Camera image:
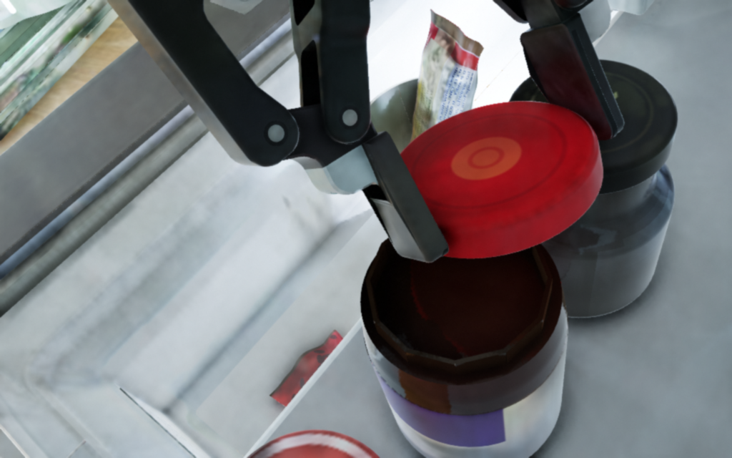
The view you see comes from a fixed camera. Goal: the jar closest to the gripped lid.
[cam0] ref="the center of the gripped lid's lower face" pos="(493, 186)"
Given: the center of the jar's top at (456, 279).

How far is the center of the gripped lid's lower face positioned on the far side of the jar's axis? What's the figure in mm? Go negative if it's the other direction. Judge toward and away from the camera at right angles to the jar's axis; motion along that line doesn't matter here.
22.0
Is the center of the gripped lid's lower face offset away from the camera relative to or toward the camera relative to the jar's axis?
Away
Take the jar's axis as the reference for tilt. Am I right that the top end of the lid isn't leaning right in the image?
Yes
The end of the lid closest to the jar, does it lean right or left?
It leans right.
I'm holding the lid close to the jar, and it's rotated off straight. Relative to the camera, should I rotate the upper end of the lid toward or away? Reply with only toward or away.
toward
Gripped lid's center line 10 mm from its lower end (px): (486, 160)
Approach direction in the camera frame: [0.18, 0.60, 0.78]
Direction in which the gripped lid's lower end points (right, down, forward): [0.33, 0.74, 0.59]
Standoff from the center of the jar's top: 16.5 mm
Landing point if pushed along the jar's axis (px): (495, 219)
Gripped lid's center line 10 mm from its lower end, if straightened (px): (492, 164)
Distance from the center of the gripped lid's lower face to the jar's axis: 26.0 mm
